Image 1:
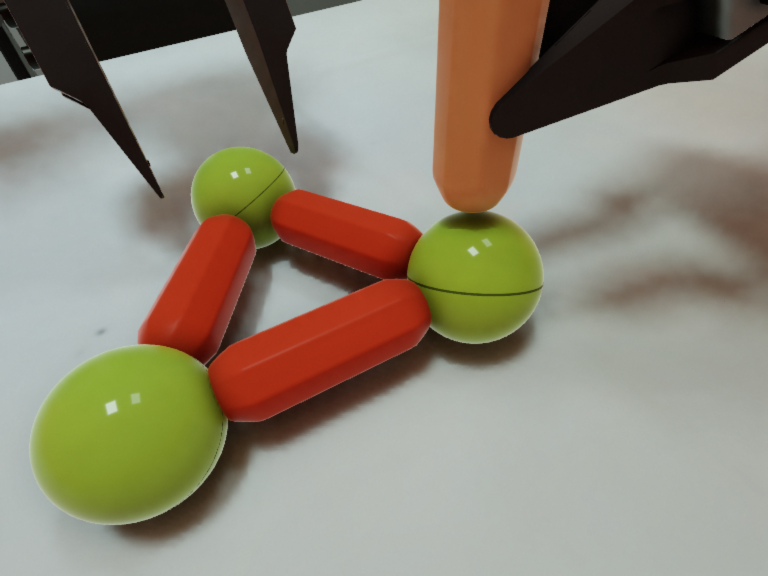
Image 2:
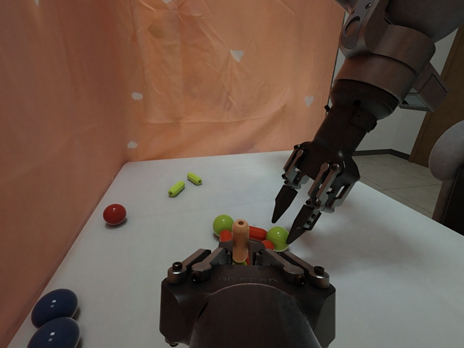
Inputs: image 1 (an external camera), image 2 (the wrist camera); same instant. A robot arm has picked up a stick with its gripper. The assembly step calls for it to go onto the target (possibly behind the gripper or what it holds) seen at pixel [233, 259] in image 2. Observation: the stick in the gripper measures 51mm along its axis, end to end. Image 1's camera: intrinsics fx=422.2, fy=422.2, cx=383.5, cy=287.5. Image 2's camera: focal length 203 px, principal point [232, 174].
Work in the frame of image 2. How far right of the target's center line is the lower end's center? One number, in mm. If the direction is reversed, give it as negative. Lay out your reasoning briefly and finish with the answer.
Lower end at [239, 258], target at [233, 259]
Gap along the axis ≈ 2.7 mm
Pushed straight on, it lands at [239, 259]
Its miss has a component of 5.6 px right
Scale that way ≈ 0.87 px/mm
Offset = 5.6 / 0.87 = 6.4 mm
Answer: 6.4

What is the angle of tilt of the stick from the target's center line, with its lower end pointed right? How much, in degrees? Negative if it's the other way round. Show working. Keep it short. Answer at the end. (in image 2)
Lower end at [239, 258]
50 mm back along its center line: [240, 223]
If it were straight, that would be at [240, 222]
The difference has a component of 0.5 px right
At about 0.97 px/mm, that's 0.5 / 0.97 = 0.5 mm
Its upper end leans asin(0.5 / 50) = 1° that way, so its lower end points left
Answer: -1

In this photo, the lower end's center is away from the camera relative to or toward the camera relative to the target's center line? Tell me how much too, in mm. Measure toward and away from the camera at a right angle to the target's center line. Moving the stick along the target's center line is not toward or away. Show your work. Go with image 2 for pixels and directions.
Image 2: lower end at [239, 258], target at [233, 259]
Image 1: lower end at [470, 199], target at [478, 223]
Let g be the gap along the axis, d the offset away from image 2's camera, and s the offset to the right in image 2
s ≈ 6.4 mm
In image 2 it looks 1.3 mm out along the axis: 0.69 g + 0.73 d - 0.01 s = 1.3
In image 1 it looks 5.7 mm out along the axis: 0.8 g - 0.28 d + 0.53 s = 5.7
Solving: g = 2.7 mm, d = -0.6 mm
Answer: 0.6 mm toward

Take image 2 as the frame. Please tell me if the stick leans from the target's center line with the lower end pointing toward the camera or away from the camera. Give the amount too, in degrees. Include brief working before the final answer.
Lower end at [239, 258]
50 mm back along its center line: [240, 223]
If it were straight, that would be at [240, 222]
The difference has a component of 1.2 px toward the camera
At about 0.6 px/mm, that's 1.2 / 0.6 = 2.0 mm
Its upper end leans asin(2.0 / 50) = 2° that way, so its lower end points away from the camera
Answer: 2° away

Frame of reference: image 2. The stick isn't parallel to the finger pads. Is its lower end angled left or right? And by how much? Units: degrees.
0°
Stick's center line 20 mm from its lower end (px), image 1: [480, 115]
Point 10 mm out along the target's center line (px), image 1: [482, 186]
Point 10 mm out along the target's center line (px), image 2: [233, 252]
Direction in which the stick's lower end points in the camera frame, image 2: [-0.02, 0.90, 0.44]
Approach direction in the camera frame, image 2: [-0.01, 0.92, 0.40]
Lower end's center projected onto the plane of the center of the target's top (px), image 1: [469, 208]

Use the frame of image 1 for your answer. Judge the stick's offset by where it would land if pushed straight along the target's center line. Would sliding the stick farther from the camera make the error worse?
Yes

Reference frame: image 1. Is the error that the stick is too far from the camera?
Yes

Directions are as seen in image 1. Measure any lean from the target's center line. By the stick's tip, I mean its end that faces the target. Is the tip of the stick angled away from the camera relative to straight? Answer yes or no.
no
